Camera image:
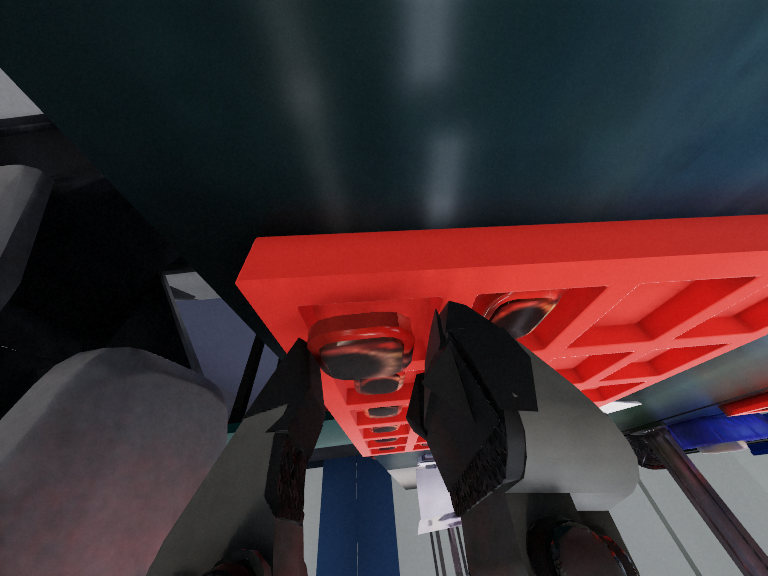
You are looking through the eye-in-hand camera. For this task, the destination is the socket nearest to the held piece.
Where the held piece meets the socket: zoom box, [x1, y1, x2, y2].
[80, 0, 540, 460]
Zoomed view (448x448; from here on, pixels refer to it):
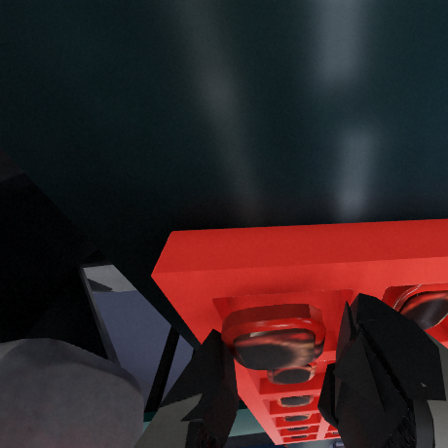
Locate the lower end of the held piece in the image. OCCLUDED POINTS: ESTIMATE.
[276, 328]
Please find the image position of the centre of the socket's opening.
[287, 330]
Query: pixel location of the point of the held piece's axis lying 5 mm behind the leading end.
[277, 341]
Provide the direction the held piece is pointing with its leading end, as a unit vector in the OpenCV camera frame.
[-0.10, -0.79, 0.61]
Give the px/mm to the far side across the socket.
1.1
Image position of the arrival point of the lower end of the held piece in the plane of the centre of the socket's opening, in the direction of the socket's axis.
[275, 309]
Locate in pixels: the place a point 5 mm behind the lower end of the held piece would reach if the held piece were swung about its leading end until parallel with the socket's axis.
[277, 341]
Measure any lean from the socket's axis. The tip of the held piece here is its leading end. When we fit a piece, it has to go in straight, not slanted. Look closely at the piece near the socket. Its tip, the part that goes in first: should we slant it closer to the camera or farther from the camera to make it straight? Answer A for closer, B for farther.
B
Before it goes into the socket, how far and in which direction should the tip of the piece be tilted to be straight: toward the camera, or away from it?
4.2° away from the camera
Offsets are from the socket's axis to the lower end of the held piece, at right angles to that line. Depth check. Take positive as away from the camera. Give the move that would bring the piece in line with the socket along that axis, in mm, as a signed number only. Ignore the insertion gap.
+16.8
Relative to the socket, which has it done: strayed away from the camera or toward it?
toward
